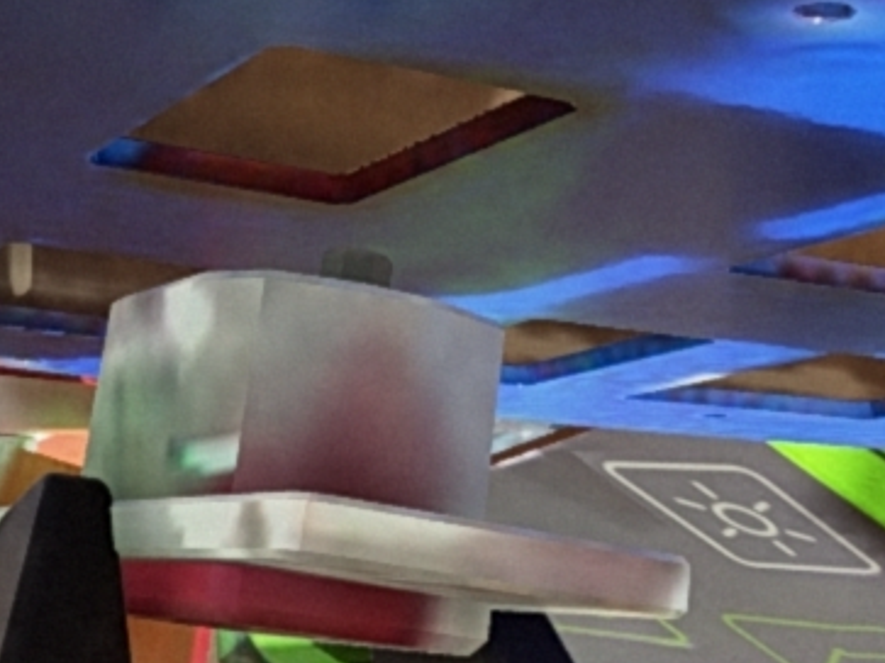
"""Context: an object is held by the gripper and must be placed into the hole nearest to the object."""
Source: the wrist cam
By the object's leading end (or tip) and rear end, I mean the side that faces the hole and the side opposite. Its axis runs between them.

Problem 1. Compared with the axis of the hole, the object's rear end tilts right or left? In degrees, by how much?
4° left
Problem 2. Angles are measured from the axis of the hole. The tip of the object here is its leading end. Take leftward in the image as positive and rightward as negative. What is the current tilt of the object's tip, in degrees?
-4°
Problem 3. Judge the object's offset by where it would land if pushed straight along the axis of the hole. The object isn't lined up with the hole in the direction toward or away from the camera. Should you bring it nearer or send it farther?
Nearer
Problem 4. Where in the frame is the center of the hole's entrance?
(314, 133)
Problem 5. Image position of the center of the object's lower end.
(308, 268)
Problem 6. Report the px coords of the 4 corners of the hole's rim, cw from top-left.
(81, 159), (274, 42), (585, 103), (343, 201)
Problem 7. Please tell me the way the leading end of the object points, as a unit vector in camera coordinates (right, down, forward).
[0.12, -0.93, 0.36]
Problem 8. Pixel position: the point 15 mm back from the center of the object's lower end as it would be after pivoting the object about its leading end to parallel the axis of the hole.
(292, 514)
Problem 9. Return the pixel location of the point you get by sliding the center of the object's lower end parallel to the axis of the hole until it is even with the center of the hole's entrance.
(316, 140)
